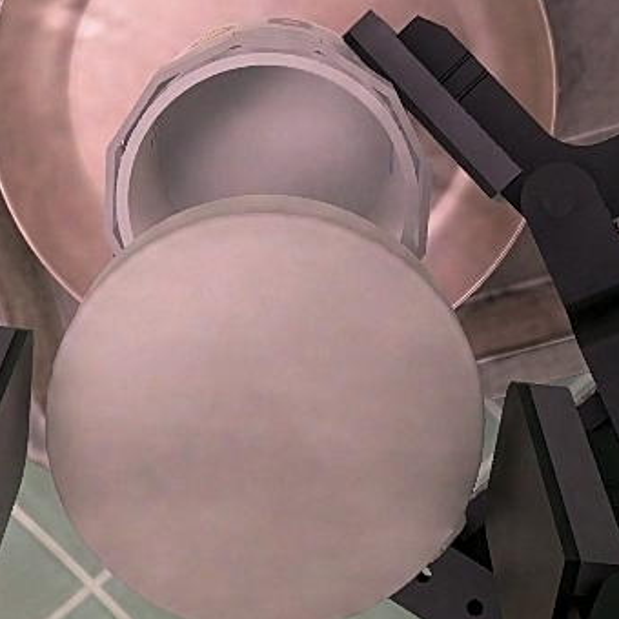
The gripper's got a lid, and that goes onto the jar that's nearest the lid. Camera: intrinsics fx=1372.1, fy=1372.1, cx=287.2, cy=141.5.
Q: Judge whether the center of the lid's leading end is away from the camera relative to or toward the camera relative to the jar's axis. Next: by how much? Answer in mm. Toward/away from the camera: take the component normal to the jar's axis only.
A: Away, 18.1 mm
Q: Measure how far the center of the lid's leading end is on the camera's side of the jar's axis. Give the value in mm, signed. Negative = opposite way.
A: -18.1
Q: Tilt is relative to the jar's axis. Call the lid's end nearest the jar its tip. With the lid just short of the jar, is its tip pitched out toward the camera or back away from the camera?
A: Back away from the camera
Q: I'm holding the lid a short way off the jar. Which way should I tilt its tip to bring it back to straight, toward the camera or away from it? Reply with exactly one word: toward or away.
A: toward
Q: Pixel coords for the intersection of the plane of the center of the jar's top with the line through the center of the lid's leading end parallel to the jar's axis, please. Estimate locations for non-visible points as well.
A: (279, 318)
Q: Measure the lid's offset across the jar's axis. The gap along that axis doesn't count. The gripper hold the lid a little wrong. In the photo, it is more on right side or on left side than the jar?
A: Right side
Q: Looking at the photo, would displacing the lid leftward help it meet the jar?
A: Yes
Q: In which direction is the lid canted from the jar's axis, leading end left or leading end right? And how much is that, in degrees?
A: 0 degrees
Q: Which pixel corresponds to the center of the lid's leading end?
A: (278, 406)
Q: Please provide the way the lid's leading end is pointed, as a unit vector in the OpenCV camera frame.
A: [0.00, -0.15, 0.99]
